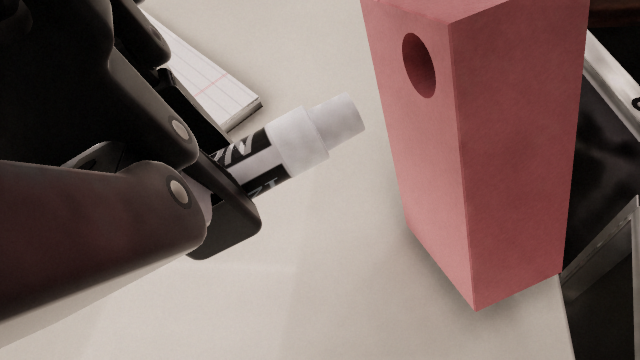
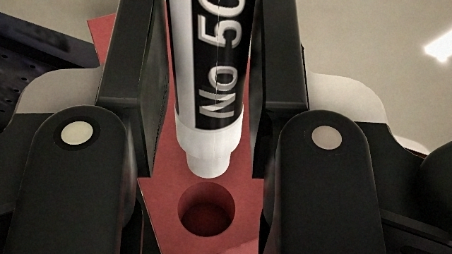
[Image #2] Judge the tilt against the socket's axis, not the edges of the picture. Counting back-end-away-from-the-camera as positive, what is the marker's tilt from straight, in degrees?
9.0 degrees
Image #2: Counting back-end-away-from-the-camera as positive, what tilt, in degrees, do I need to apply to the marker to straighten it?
-9.0 degrees
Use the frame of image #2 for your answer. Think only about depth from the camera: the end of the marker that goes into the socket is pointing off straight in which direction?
Toward the camera
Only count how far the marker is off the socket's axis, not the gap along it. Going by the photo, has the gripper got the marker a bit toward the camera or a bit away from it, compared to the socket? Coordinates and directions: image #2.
A bit away from the camera, 8 mm.
